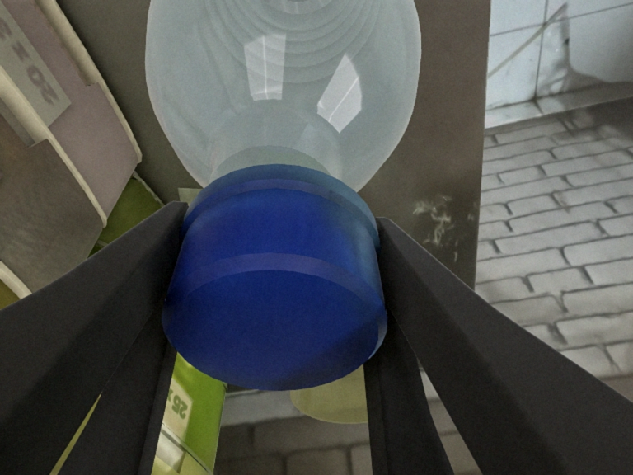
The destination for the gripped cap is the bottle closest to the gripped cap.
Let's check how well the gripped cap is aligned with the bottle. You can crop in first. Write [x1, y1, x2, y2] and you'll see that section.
[100, 50, 430, 380]
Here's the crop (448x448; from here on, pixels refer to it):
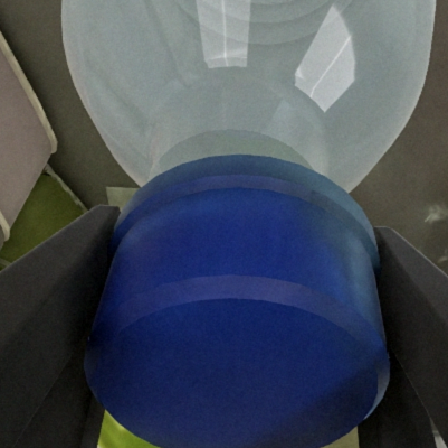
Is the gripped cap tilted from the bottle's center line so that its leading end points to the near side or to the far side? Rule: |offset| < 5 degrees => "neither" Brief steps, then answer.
Leading end at (246, 266)
20 mm back along its center line: (238, 393)
If it were straight, that would be at (238, 392)
The difference has a component of 1.3 px to the far side
At about 5.37 px/mm, that's 1.3 / 5.37 = 0.2 mm
Its rear end leans asin(0.2 / 20) = 1° that way, so its leading end points to the near side
=> neither
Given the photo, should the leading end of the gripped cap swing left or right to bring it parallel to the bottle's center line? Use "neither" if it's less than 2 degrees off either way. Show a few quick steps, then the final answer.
Leading end at (246, 266)
20 mm back along its center line: (238, 393)
If it were straight, that would be at (238, 392)
The difference has a component of 0.3 px right
At about 9.2 px/mm, that's 0.3 / 9.2 = 0.0 mm
Its rear end leans asin(0.0 / 20) = 0° that way
=> neither
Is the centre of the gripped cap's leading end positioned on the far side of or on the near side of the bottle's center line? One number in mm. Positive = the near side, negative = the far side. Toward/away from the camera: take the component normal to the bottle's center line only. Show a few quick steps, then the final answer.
Leading end at (246, 266), bottle at (236, 208)
Gap along the axis ≈ 10.3 mm
Pushed straight on, it lands at (248, 219)
Its miss has a component of 9.2 px to the far side
Scale that way ≈ 5.38 px/mm
Offset = 9.2 / 5.38 = 1.7 mm
=> -1.7
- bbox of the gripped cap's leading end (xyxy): [112, 154, 377, 348]
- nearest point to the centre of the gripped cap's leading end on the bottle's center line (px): (231, 256)
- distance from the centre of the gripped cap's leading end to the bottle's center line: 2.6 mm
